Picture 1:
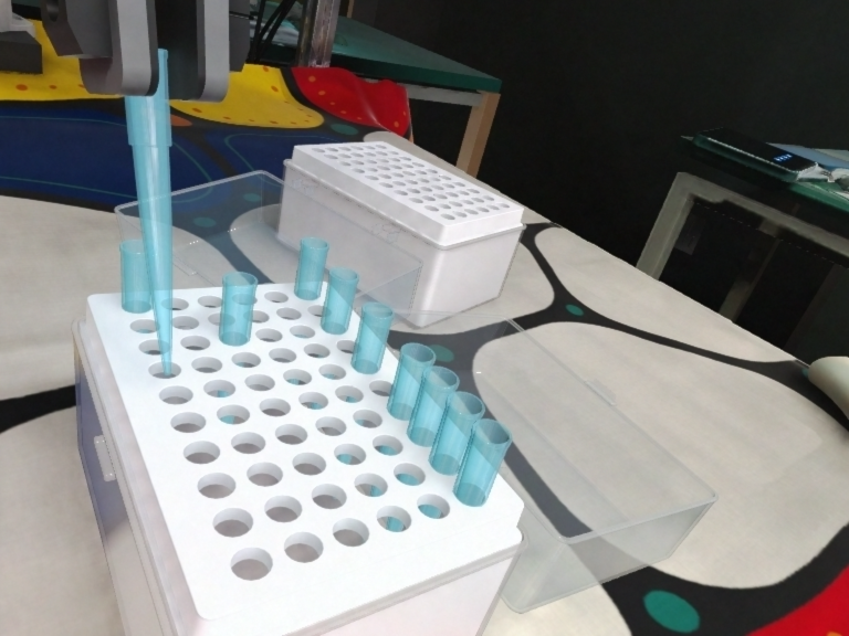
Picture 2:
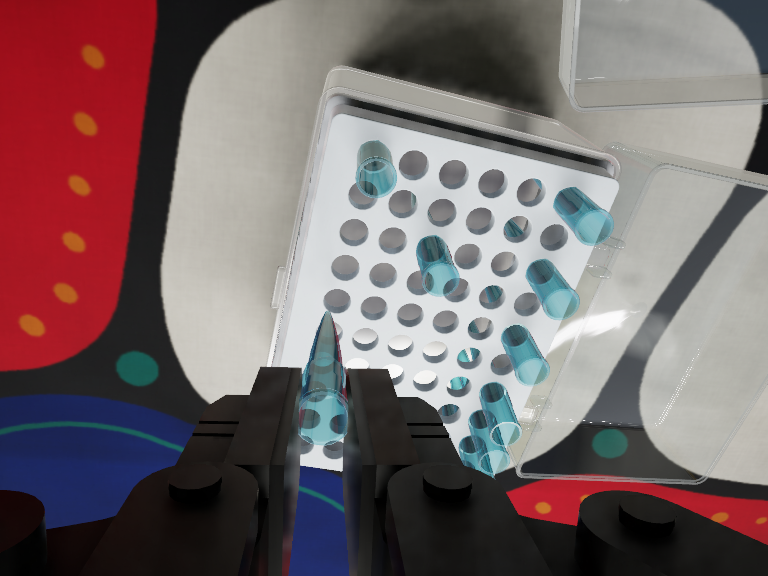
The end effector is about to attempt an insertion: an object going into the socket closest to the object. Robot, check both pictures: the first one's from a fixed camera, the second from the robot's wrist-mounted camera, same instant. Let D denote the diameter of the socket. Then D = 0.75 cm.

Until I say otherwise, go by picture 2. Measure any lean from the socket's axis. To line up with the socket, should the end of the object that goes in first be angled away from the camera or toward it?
toward
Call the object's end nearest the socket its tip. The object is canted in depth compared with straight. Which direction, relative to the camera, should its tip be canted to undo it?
Toward the camera
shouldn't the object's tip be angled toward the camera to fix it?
yes
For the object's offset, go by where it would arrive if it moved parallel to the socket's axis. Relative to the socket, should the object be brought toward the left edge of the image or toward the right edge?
It should be brought toward the right edge.
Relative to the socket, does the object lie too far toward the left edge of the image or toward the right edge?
It lies too far toward the left edge.
